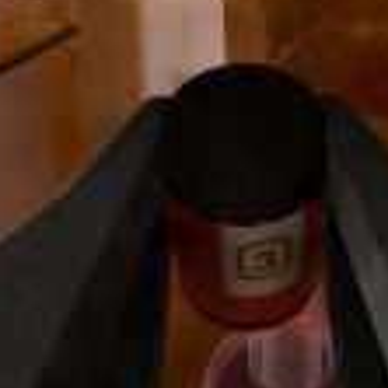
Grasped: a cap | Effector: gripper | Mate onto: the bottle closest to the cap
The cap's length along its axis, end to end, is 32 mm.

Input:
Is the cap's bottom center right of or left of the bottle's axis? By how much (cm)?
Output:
Left, 0.6 cm
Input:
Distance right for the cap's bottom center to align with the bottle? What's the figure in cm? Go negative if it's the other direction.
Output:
+0.6
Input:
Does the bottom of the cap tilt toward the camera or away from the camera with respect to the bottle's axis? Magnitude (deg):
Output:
Away, 23 degrees
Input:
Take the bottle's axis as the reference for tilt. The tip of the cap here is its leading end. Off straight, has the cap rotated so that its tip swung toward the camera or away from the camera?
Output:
Away from the camera
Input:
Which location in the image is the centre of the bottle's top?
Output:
x=289, y=303
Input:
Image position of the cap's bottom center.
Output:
x=248, y=260
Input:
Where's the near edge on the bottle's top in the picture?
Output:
x=291, y=335
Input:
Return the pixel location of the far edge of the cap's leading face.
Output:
x=248, y=197
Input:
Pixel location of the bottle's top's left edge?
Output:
x=246, y=304
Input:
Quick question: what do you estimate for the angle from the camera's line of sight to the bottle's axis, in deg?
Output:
50 degrees
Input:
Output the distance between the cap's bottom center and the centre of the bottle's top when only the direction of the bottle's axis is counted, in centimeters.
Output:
0.8 cm
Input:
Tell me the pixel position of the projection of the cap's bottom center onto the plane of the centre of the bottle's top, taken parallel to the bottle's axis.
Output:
x=249, y=305
